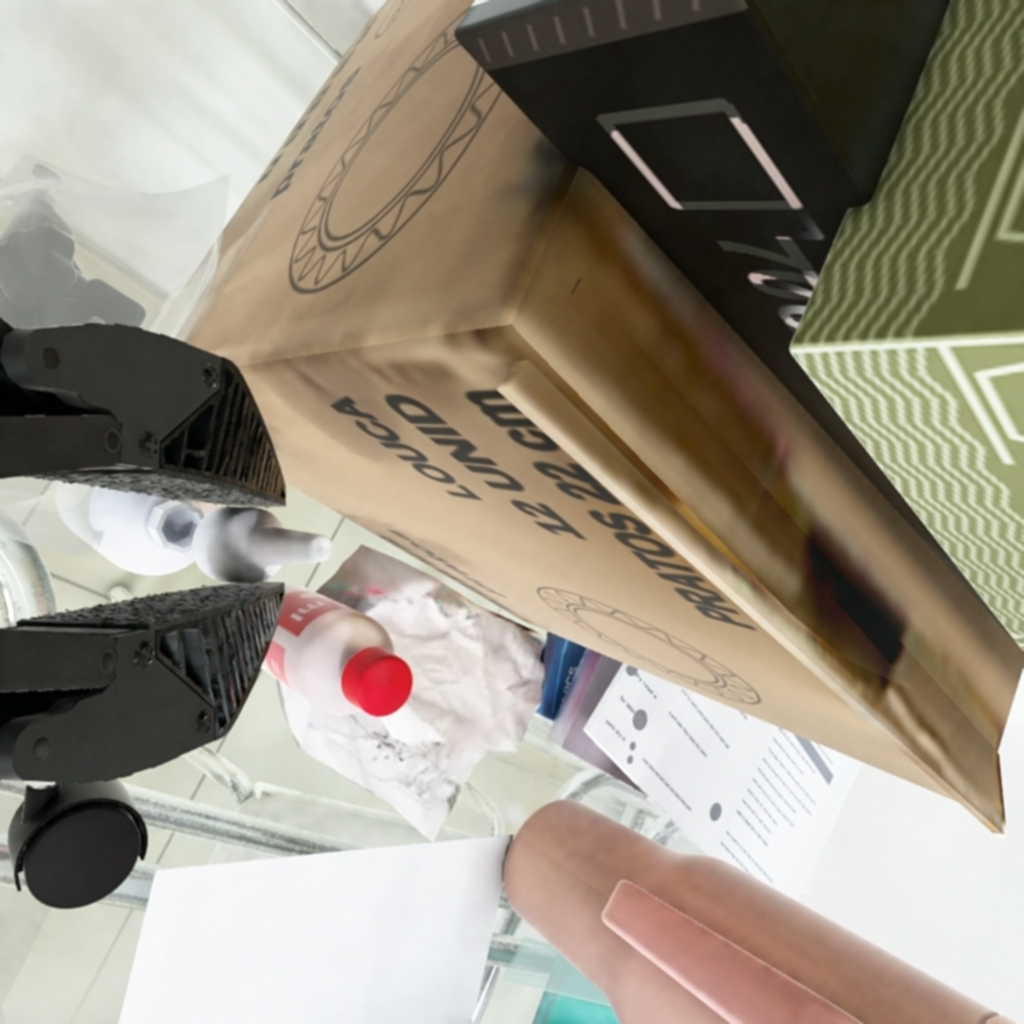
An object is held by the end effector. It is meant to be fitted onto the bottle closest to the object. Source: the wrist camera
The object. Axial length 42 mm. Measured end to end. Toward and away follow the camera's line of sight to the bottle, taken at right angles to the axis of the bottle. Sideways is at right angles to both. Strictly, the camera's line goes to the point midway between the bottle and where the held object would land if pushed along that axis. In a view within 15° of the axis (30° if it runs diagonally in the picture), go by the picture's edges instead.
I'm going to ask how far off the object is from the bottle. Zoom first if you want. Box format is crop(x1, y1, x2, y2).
crop(110, 460, 360, 710)
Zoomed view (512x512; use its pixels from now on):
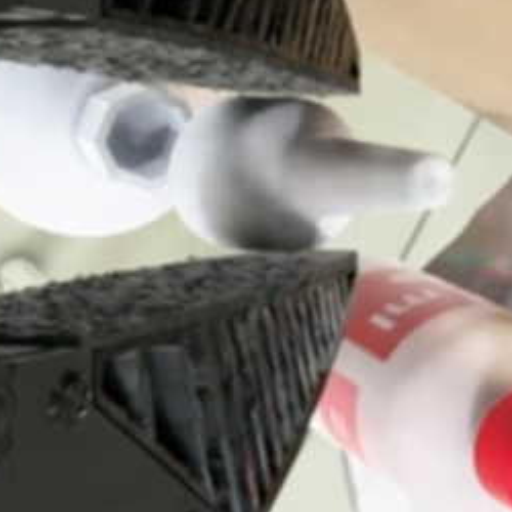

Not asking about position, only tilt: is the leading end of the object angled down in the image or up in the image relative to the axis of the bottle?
Down

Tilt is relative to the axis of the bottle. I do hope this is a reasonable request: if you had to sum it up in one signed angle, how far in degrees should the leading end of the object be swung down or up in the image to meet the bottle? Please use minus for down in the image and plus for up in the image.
+10°

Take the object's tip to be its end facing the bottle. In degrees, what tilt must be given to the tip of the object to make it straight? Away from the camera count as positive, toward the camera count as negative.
+7°

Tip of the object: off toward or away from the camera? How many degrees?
Toward, 7°

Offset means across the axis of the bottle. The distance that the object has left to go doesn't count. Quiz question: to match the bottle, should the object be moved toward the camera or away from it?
Toward it

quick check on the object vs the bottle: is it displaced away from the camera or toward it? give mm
away from the camera, 2.1 mm
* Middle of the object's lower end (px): (240, 172)
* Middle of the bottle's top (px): (149, 139)
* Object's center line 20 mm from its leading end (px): (325, 176)
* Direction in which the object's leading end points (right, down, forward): [-0.75, 0.01, 0.66]
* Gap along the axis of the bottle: 33.9 mm
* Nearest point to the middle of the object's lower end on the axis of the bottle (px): (222, 171)
